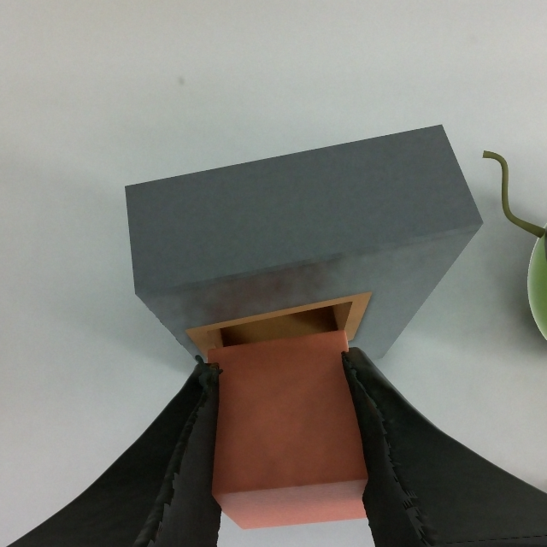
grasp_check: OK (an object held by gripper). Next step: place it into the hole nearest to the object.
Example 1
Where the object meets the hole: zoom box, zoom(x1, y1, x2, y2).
zoom(90, 227, 410, 547)
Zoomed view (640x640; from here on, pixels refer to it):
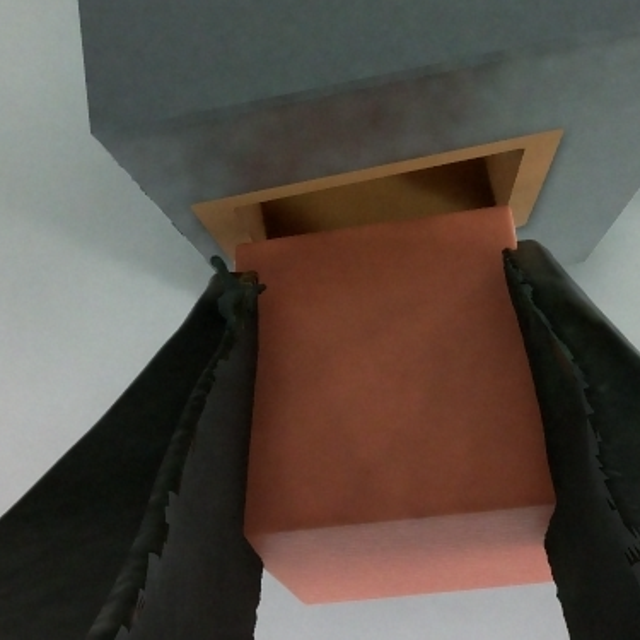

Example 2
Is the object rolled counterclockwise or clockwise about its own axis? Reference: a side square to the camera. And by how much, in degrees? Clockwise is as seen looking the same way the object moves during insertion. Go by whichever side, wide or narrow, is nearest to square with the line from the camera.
9° counterclockwise

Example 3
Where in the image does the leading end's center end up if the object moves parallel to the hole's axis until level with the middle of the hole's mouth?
(381, 222)

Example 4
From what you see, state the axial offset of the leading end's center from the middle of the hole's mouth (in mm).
9

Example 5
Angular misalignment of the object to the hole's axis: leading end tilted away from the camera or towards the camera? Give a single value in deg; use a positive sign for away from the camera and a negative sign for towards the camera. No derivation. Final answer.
17

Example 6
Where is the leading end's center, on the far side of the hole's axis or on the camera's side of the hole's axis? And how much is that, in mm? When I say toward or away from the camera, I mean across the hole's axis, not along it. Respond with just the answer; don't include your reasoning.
3 mm to the far side

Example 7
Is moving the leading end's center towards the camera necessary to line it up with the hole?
Yes

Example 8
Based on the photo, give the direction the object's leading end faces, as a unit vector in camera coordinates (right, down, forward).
[-0.04, -0.77, 0.63]

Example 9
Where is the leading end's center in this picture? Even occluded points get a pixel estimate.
(395, 287)

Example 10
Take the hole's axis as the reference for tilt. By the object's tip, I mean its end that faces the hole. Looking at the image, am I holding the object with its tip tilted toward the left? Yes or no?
No

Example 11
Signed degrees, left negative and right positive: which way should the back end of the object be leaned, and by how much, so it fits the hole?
+7°

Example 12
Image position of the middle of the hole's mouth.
(383, 217)

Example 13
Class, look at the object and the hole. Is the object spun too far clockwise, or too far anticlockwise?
anticlockwise

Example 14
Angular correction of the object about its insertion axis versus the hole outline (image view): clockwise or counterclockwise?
clockwise

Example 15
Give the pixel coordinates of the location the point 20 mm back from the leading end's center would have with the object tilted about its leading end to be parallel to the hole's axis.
(427, 439)

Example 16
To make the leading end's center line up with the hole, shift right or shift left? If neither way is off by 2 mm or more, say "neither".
neither

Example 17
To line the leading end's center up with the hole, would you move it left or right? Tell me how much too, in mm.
0 mm

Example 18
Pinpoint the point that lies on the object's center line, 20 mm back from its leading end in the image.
(405, 433)

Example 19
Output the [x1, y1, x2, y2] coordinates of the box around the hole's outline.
[230, 146, 526, 272]

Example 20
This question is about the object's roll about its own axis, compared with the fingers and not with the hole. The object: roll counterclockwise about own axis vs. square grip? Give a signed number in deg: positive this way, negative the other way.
7

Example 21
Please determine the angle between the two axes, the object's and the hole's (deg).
18
